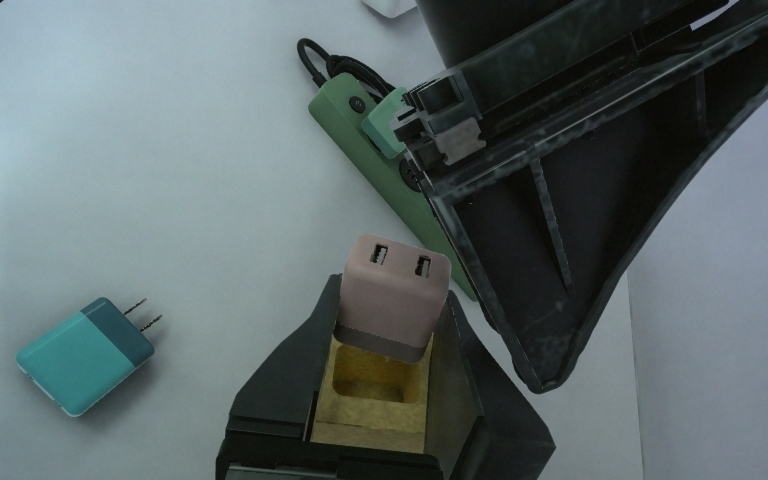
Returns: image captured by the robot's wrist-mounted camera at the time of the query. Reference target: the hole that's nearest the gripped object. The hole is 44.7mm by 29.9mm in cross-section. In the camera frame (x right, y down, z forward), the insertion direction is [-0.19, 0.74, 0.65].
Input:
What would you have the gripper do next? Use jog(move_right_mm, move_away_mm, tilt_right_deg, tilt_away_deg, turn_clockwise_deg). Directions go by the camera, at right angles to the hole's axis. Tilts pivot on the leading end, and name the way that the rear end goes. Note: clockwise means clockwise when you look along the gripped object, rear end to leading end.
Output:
jog(4.0, 4.1, 1, -3, -11)
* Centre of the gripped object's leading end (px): (374, 354)
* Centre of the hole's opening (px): (377, 372)
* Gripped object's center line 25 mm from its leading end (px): (384, 320)
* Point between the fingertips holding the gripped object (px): (381, 313)
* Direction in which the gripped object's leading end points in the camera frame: [-0.19, 0.77, 0.61]
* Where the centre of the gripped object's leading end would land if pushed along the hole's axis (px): (367, 376)
